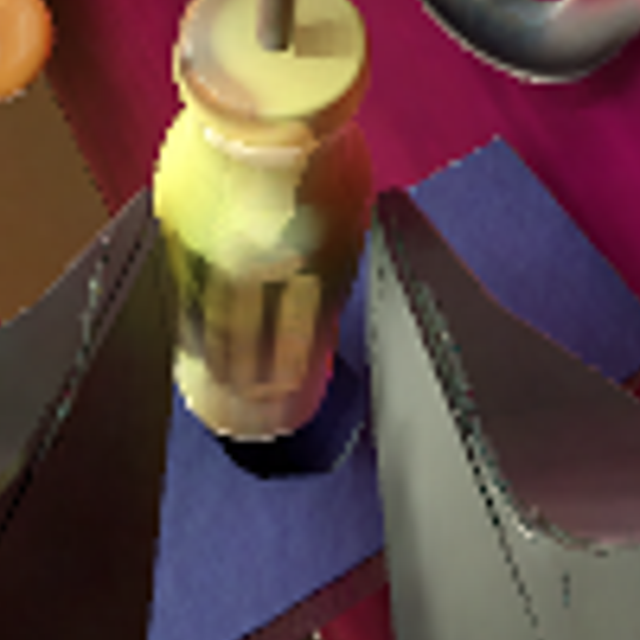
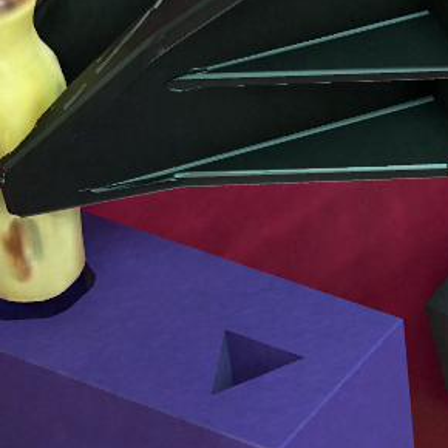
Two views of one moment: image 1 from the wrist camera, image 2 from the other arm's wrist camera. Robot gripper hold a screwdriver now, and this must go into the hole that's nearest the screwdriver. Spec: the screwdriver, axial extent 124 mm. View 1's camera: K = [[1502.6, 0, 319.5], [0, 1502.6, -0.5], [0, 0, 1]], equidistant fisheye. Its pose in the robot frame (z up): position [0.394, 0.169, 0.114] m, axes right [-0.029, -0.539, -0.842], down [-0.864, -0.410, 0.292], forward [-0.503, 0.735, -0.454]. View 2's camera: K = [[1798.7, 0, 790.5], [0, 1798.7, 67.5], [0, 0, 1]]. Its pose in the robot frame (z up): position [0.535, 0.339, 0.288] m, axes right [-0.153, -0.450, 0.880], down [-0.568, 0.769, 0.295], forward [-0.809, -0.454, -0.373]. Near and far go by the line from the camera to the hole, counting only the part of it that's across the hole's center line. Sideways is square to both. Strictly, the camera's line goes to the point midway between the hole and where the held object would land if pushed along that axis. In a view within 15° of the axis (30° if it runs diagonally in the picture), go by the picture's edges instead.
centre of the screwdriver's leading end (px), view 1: (253, 375)
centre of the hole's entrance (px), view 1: (283, 401)
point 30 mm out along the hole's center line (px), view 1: (335, 290)
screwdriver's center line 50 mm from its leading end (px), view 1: (267, 149)
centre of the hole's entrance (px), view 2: (35, 284)
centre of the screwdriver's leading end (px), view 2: (34, 271)
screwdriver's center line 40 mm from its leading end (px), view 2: (4, 105)
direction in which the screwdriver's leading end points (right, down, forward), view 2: [-0.14, 0.77, 0.63]
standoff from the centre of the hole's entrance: 6.7 mm
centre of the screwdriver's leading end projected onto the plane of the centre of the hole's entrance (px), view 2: (40, 299)
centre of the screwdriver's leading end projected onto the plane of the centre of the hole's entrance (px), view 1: (244, 397)

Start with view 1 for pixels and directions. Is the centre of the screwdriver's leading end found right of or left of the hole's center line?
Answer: left

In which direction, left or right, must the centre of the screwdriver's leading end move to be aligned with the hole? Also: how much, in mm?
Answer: right, 4.5 mm

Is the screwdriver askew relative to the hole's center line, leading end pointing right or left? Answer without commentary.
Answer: right

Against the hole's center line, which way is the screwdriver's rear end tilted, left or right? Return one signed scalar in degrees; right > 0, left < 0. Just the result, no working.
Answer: -7.1

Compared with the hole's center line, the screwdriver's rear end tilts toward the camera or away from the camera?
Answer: toward

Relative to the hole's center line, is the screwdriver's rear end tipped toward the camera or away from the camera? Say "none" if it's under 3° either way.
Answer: toward
